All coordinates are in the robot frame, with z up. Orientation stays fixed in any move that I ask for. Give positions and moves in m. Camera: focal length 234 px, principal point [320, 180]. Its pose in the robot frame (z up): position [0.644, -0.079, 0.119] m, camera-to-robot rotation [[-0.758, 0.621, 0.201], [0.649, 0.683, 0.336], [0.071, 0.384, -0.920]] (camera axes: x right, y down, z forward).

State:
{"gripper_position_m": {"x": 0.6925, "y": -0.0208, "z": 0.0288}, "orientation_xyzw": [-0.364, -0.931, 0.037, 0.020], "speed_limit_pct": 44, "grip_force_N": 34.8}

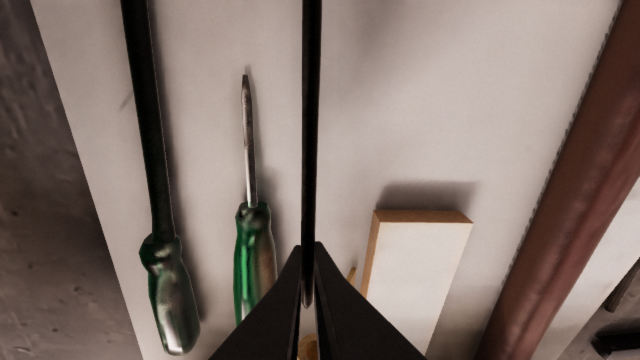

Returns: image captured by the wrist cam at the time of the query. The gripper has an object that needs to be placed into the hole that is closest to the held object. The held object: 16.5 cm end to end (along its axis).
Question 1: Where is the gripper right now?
{"x": 0.6925, "y": -0.0208, "z": 0.0288}

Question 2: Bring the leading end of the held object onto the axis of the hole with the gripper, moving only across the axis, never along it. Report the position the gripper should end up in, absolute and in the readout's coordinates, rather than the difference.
{"x": 0.6896, "y": -0.0182, "z": 0.0358}
